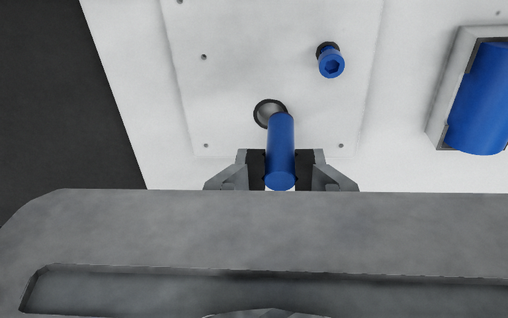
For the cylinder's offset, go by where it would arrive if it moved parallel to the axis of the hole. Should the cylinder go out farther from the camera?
No
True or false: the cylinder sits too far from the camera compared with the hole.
True
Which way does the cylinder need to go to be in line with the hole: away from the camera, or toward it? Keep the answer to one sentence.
It needs to go toward the camera.
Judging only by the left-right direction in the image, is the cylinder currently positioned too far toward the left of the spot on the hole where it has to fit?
No
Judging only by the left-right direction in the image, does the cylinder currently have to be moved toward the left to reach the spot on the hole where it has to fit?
Yes
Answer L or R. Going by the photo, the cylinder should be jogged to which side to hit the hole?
L
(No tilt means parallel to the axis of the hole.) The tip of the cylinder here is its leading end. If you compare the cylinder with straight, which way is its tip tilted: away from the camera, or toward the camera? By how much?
Toward the camera, 5 degrees
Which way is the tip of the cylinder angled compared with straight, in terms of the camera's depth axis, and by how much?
Toward the camera, 5°
